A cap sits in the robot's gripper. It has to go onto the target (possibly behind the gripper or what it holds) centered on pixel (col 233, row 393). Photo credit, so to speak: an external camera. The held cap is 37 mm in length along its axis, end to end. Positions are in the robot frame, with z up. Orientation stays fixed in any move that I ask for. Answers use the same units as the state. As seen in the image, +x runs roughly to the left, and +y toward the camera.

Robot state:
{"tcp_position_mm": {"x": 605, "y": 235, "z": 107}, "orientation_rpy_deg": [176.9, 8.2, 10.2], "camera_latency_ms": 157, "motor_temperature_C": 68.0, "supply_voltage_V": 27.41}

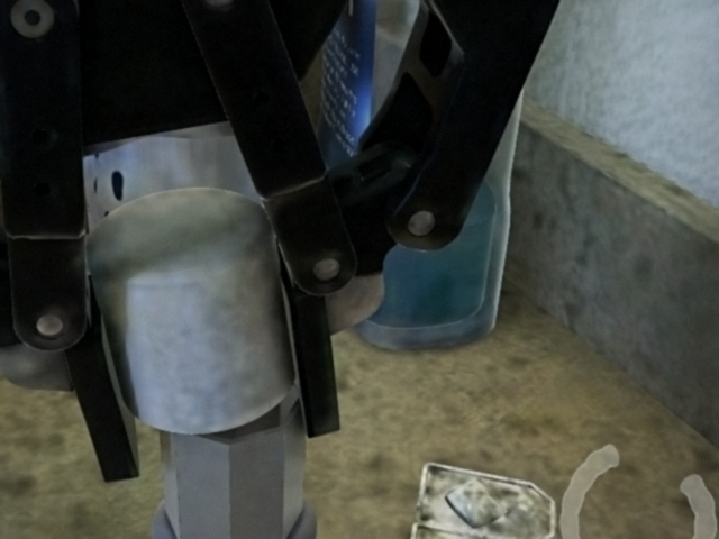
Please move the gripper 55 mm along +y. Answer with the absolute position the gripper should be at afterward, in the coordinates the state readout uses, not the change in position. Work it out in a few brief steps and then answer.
Now at {"x": 605, "y": 235, "z": 107}
Move by {"x": 0, "y": 55, "z": 0}
x: 605 + 0 = 605
y: 235 + 55 = 290
z: 107 + 0 = 107
Answer: {"x": 605, "y": 290, "z": 107}
